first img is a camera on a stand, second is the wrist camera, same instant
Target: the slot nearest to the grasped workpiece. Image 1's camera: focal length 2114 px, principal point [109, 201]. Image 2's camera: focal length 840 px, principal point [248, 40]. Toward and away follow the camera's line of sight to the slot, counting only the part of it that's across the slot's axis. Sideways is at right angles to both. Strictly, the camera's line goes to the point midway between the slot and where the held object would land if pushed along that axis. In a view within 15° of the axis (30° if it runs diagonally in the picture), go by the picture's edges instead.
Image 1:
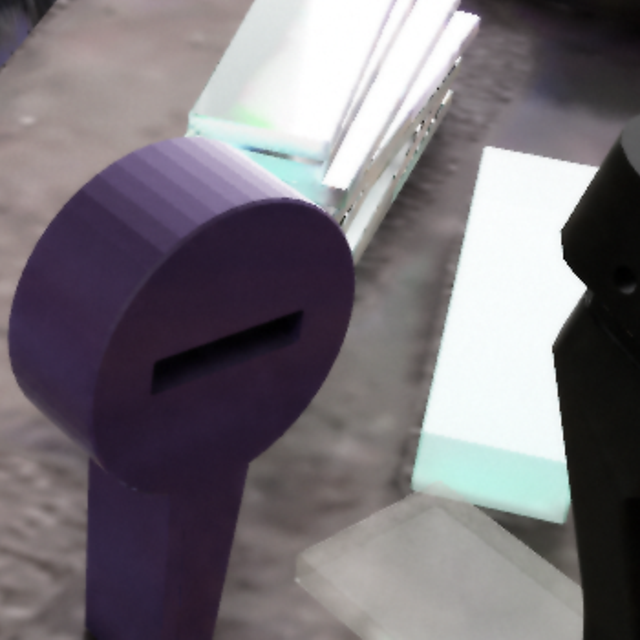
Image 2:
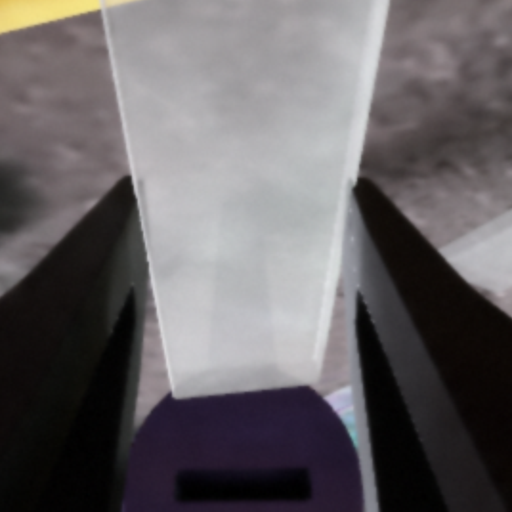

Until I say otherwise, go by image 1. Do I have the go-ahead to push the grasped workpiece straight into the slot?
Not yet. Turn the grasped workpiece 5° clockwise, as seen from its back end. Shift the grasped workpiece 7.2 mm up in the image and 6.6 mm towards the camera. Then guide it straight in.
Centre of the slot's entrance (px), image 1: [228, 351]
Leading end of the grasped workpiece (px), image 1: [367, 527]
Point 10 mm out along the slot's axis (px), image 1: [270, 385]
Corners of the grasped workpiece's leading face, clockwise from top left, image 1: [294, 554], [440, 477], [437, 502], [292, 580]
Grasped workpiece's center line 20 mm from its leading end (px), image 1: [465, 607]
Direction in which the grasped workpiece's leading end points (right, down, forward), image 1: [-0.59, -0.44, 0.67]
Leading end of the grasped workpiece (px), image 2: [245, 379]
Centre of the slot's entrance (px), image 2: [243, 484]
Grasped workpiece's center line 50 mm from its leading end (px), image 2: [245, 256]
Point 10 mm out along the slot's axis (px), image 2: [243, 471]
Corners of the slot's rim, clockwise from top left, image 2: [175, 469], [310, 468], [312, 499], [174, 501]
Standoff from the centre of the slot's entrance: 34.3 mm
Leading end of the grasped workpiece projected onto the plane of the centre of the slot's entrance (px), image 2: [244, 436]
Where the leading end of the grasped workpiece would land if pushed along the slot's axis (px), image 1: [219, 404]
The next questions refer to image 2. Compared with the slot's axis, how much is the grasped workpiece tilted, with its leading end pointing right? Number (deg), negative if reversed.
0
